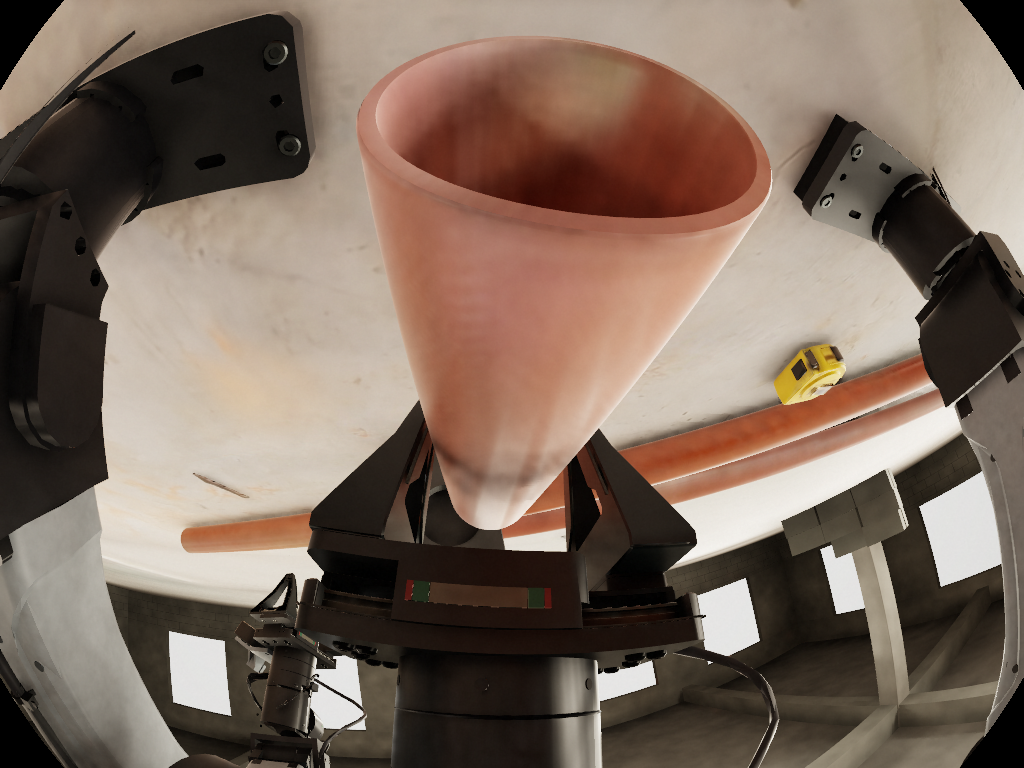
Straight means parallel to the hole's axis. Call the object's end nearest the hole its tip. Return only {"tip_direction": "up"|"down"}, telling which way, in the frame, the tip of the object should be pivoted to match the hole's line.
{"tip_direction": "down"}

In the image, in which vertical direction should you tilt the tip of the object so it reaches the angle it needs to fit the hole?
Down

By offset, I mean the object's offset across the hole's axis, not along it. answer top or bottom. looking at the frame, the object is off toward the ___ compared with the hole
bottom

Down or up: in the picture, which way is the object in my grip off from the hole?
down

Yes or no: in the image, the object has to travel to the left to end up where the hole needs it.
Yes

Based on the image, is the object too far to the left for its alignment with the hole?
No

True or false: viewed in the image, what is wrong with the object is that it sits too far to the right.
True
